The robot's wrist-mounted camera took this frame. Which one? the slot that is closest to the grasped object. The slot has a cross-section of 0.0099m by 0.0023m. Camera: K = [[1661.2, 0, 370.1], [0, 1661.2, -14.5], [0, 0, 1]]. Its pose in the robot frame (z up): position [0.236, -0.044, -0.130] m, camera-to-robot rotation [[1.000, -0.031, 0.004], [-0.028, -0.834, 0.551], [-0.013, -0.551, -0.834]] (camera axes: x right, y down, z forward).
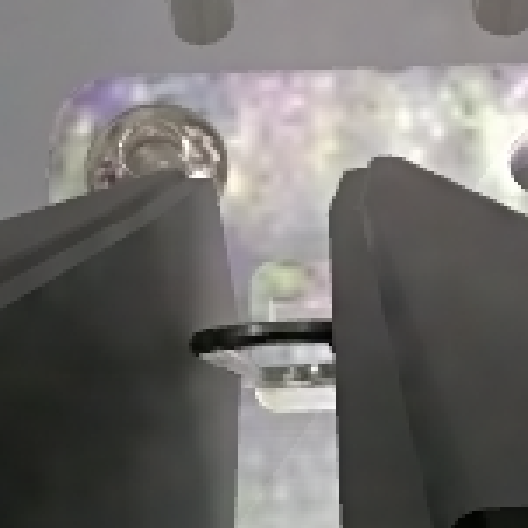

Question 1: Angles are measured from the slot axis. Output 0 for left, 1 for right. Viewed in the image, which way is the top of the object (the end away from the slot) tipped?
0

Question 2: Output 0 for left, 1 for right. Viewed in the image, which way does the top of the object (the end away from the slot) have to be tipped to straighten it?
1

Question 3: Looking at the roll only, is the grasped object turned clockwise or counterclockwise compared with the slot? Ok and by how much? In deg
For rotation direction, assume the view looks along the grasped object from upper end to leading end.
counterclockwise, 1.7°
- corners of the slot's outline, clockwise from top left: (271, 297), (442, 292), (444, 329), (271, 335)

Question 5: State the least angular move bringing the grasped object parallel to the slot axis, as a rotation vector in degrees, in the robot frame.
[-17, 2, 0]

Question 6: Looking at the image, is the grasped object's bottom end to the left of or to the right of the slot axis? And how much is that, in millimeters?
left, 2.5 mm
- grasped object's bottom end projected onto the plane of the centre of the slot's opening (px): (319, 384)
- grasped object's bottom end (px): (318, 379)
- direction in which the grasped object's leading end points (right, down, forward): [0.03, 0.27, 0.96]

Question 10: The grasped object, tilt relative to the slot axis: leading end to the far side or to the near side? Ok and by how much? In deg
far side, 17.4°

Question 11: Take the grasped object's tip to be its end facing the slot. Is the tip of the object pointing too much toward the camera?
No

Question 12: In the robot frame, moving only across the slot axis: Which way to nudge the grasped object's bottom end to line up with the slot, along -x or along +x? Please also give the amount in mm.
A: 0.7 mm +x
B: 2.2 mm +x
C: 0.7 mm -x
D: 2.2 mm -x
B

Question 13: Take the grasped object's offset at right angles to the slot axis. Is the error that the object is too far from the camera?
No
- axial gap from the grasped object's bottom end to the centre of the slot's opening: 0.7 mm
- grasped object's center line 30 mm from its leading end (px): (270, 342)
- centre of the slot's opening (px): (357, 313)
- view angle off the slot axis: 22.3°
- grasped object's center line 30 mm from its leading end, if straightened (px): (289, 117)

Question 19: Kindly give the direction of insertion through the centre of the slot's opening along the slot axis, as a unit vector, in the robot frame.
[0.00, 0.00, -1.00]

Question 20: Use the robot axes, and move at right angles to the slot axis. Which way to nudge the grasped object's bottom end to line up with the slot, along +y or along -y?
+y
